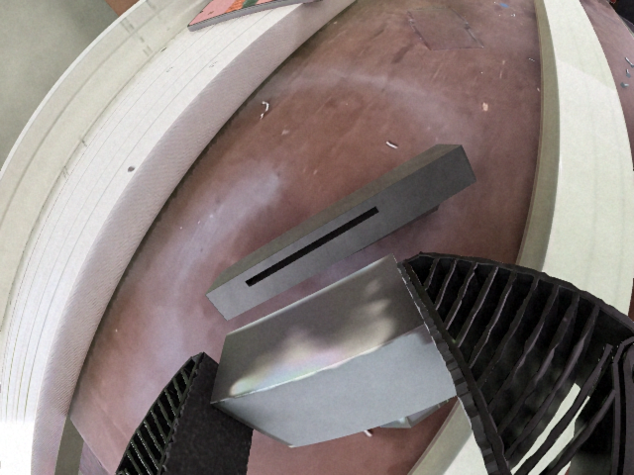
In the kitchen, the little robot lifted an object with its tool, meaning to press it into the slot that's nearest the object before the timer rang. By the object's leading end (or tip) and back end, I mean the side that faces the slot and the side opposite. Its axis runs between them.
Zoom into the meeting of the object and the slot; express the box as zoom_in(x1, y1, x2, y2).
zoom_in(190, 120, 510, 440)
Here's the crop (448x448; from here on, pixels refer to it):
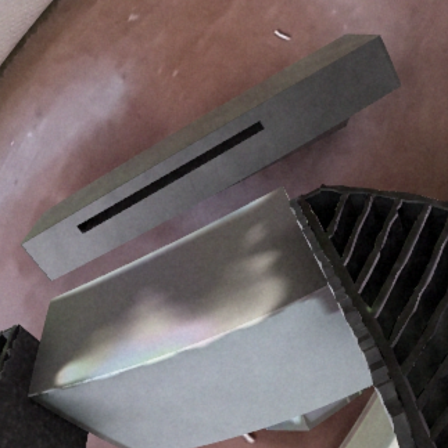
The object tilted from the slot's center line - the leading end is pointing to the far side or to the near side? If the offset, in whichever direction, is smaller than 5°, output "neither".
near side
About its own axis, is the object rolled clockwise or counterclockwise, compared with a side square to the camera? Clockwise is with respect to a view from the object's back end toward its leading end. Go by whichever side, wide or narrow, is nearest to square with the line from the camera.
counterclockwise
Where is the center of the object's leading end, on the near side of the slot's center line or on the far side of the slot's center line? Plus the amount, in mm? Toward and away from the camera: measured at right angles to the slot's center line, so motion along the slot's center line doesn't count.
5.2 mm to the far side
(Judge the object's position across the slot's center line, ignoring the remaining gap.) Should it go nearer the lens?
Yes
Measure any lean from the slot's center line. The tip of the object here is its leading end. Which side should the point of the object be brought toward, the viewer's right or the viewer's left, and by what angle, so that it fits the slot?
The viewer's right, 3.4°
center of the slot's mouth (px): [165, 181]
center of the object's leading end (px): [155, 254]
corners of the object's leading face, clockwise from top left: [50, 298], [282, 185], [286, 192], [56, 303]
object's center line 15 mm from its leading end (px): [153, 310]
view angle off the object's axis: 40.8°
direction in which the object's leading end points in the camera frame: [-0.02, -0.46, 0.89]
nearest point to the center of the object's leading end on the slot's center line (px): [158, 232]
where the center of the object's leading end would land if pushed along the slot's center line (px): [162, 199]
